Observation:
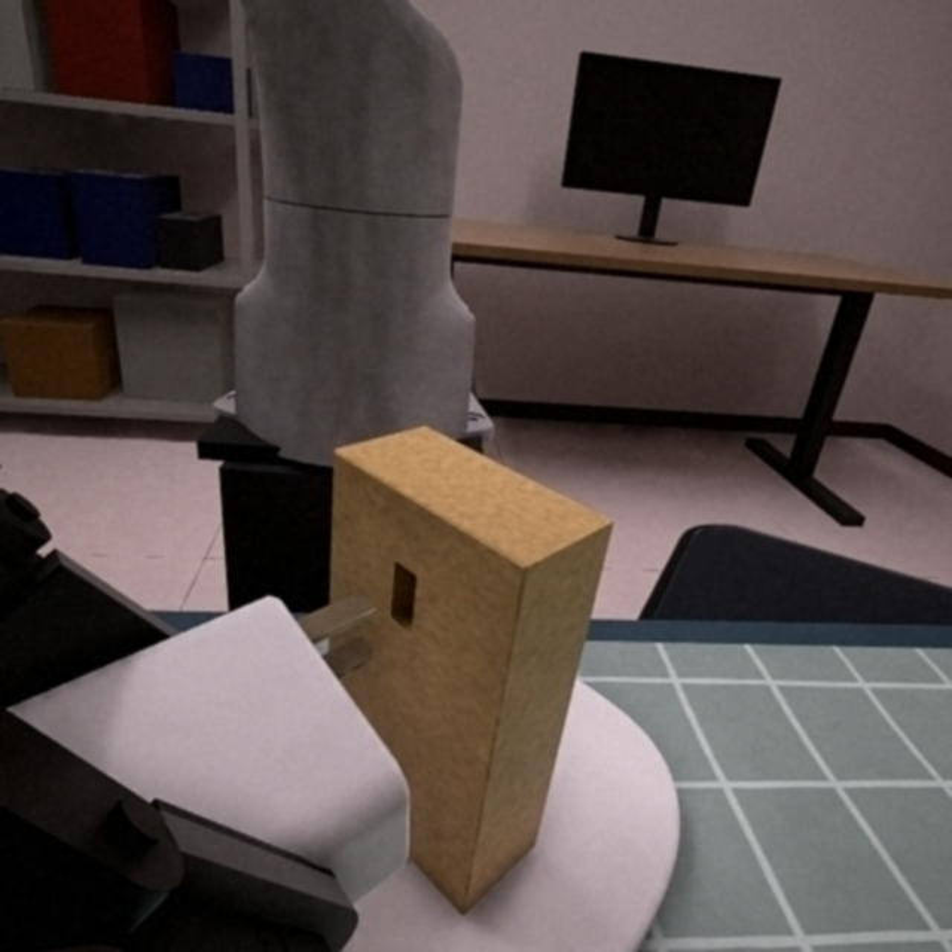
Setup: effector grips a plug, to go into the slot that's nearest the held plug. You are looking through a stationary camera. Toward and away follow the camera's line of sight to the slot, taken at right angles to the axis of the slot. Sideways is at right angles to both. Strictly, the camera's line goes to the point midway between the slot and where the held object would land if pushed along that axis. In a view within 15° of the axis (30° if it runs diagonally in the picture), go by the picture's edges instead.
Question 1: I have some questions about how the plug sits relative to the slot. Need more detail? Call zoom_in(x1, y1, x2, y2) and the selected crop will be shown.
zoom_in(0, 452, 500, 952)
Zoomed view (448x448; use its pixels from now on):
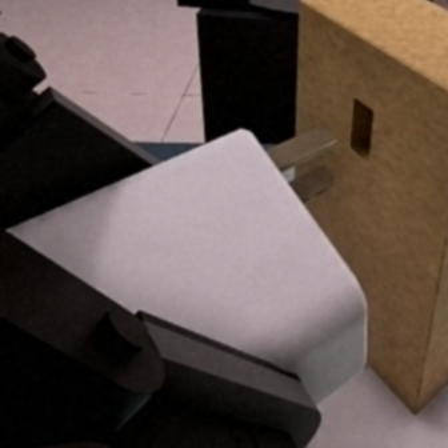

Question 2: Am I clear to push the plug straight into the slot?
No. Swing the plug's back end 11° nearer to the camera, pivoting on its leading end. Turn it 5° anticlockwise, as seen from its back end. Move the plug 2 mm toward the top of the picture and 5 mm further from the camera. Then guide it straight in.

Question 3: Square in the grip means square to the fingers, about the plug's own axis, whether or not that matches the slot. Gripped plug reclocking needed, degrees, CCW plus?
+7°

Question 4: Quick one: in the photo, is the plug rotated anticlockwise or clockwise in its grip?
It's rotated clockwise in its grip.
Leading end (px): [331, 154]
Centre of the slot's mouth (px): [361, 129]
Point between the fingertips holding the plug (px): [181, 317]
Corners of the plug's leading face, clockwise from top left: [323, 122], [338, 140], [339, 185], [325, 167]
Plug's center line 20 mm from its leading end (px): [244, 198]
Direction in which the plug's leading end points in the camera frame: [0.79, -0.31, 0.53]
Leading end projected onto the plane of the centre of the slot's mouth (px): [376, 132]
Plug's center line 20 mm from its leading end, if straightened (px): [249, 195]
